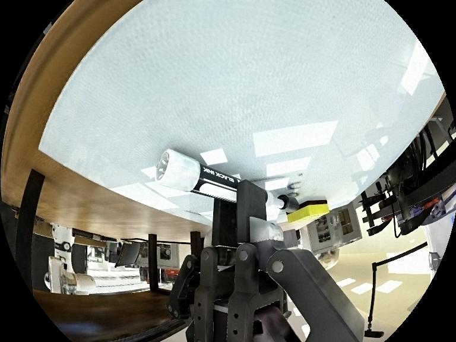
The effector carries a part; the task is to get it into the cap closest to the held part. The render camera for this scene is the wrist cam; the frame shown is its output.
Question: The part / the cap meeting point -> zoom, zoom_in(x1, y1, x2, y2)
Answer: zoom_in(230, 180, 330, 280)
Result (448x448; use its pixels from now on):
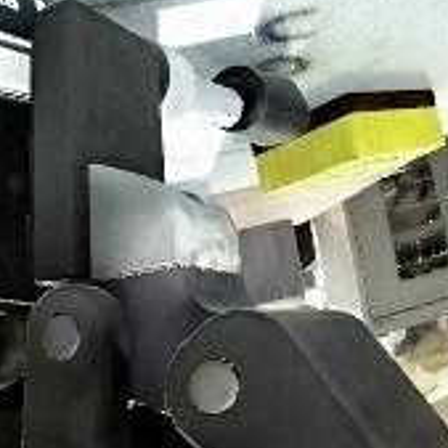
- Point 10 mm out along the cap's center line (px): [216, 92]
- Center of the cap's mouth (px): [235, 98]

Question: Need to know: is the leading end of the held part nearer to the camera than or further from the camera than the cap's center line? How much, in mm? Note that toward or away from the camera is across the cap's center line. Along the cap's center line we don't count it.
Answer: 0.2 mm further

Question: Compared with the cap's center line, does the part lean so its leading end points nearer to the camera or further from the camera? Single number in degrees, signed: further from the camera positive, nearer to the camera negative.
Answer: -1
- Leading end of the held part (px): [225, 108]
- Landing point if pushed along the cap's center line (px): [230, 109]
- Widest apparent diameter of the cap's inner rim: 45 px
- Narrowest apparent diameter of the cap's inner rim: 39 px
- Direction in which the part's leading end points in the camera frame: [0.70, 0.30, 0.65]
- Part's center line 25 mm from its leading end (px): [168, 91]
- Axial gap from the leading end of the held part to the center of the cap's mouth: 3.0 mm
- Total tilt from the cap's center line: 1°
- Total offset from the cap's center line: 2.7 mm
